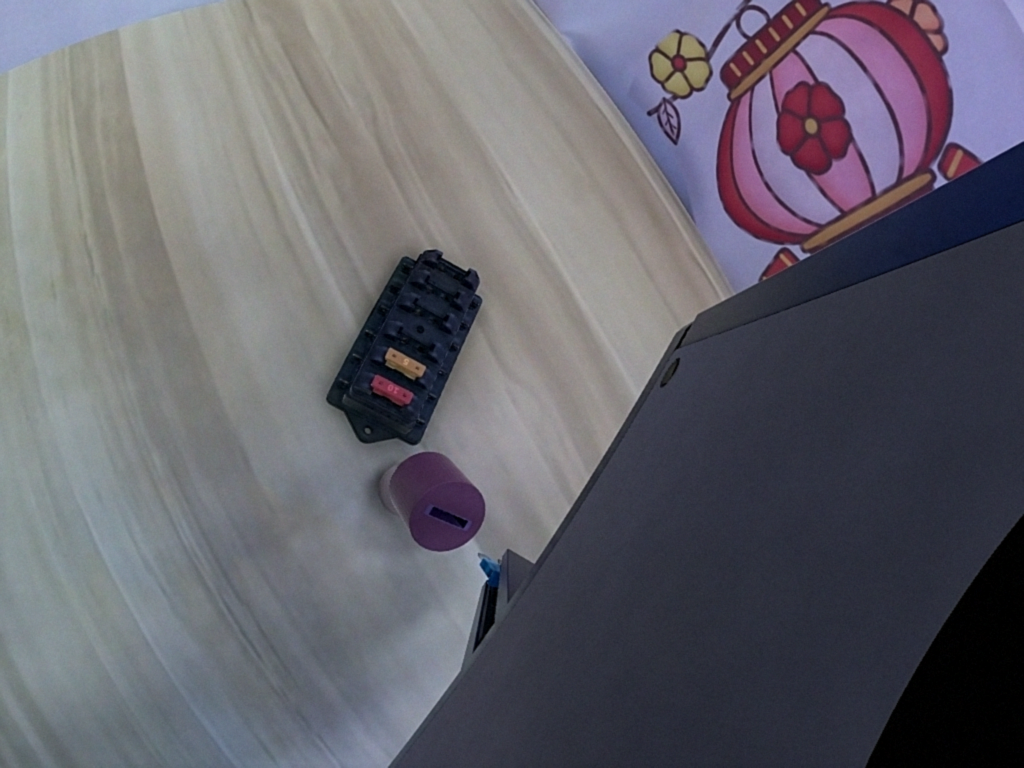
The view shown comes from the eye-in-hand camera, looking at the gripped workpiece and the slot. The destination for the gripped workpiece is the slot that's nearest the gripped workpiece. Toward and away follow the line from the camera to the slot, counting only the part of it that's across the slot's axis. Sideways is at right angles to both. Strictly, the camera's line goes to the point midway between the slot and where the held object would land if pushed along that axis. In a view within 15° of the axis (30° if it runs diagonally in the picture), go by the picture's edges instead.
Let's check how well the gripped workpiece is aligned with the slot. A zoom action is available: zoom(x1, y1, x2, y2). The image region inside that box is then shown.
zoom(390, 470, 530, 610)
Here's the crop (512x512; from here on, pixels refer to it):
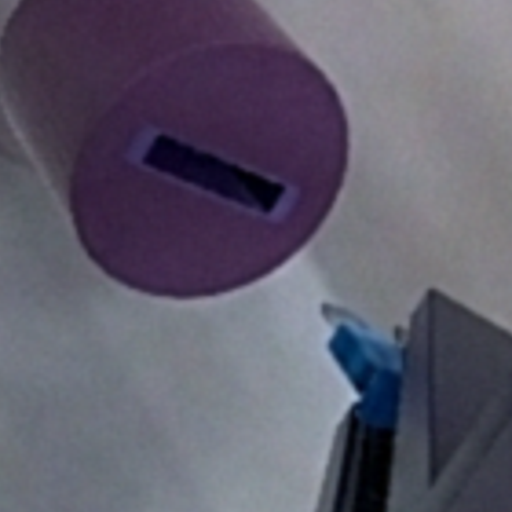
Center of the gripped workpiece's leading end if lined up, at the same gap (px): [326, 321]
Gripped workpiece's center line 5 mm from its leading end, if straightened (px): [394, 347]

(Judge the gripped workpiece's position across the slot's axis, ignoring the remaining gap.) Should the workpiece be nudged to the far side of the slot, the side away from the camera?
No

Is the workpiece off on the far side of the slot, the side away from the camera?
Yes
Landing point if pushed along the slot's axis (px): [256, 177]
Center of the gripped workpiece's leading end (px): [372, 320]
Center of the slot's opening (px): [215, 175]
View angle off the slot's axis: 37.4°
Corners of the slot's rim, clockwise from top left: [159, 133], [286, 187], [268, 215], [140, 162]

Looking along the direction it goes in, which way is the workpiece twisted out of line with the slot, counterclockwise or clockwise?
It's twisted 2.7° counterclockwise out of line.

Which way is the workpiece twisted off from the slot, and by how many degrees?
Counterclockwise, 2.7°
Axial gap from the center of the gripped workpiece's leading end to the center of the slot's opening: 30 mm
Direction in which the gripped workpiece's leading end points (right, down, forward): [-0.43, -0.24, 0.87]
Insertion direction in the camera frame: [-0.46, -0.28, 0.84]

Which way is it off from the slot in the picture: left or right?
Right

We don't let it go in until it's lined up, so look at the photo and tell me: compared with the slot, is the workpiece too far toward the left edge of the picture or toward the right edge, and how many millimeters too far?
Toward the right edge, 4 mm
